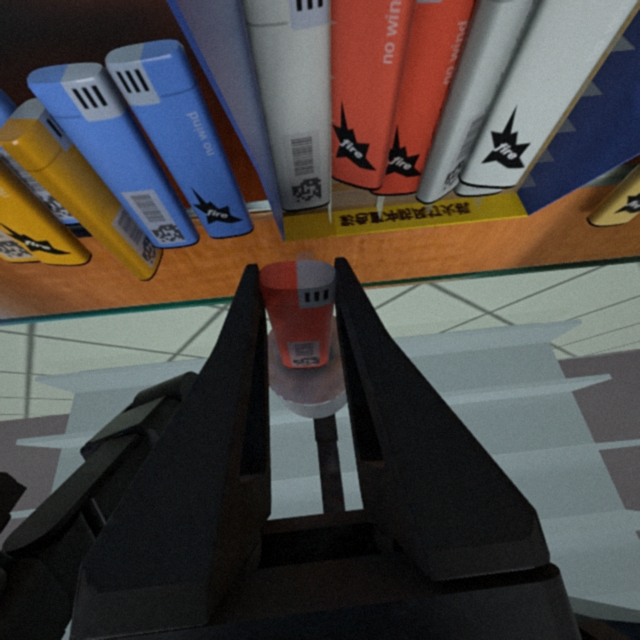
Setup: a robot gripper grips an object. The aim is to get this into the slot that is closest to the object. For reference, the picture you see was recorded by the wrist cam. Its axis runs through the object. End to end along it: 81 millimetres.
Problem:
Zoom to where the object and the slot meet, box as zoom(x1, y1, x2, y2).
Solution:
zoom(260, 280, 400, 420)
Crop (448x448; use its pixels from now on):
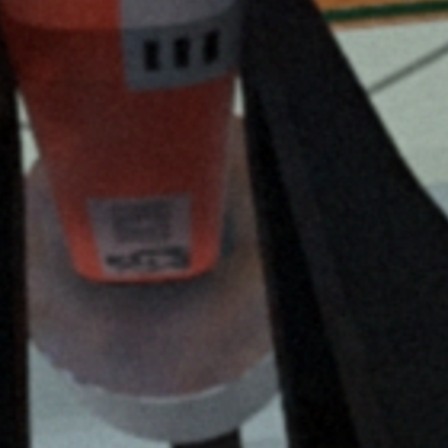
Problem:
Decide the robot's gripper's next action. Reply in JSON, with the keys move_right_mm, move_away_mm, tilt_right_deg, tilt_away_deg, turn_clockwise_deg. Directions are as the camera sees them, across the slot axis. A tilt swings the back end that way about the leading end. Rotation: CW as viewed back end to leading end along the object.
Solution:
{"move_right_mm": 2.9, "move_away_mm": 2.0, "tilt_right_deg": -3, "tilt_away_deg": 0, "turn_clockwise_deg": 0}
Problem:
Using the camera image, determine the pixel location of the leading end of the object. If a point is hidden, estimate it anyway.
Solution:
[145, 252]
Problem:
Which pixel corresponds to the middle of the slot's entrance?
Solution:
[160, 238]
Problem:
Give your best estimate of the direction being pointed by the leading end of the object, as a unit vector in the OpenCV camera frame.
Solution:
[-0.01, 0.44, 0.90]
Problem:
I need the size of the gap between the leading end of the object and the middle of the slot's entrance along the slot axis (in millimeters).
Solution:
0.9
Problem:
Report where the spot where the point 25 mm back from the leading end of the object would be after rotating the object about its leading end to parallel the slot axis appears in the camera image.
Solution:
[131, 198]
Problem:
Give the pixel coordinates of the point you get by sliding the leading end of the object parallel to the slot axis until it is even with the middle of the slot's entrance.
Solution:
[146, 253]
